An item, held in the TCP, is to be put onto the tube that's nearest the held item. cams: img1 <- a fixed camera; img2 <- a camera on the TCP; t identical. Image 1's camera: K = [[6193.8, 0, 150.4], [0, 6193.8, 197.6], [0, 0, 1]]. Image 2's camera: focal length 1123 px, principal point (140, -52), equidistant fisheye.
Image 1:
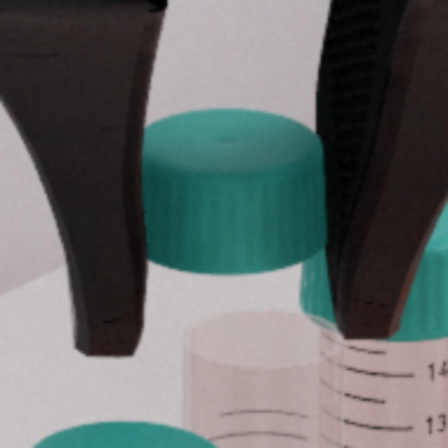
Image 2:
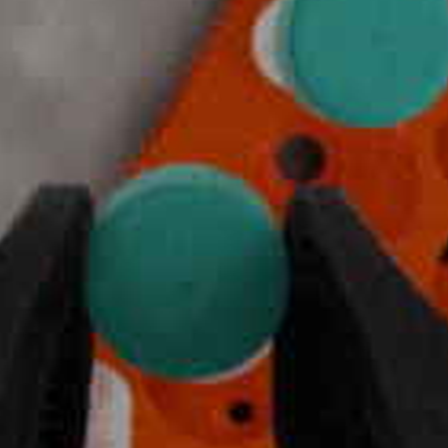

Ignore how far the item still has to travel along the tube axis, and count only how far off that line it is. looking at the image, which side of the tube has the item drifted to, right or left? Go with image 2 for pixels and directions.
left

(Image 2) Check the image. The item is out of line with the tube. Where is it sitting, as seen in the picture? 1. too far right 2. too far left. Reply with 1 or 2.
2

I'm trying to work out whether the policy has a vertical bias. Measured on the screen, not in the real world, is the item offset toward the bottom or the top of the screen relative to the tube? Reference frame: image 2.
Top

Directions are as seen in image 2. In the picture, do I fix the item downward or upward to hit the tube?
Fix it downward in the picture.

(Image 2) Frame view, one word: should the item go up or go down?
down

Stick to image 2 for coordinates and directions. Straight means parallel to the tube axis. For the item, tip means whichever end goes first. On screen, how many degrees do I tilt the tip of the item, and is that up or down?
2°, down

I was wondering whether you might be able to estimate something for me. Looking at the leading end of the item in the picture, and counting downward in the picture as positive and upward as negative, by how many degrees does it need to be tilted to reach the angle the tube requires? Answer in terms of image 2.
+2°
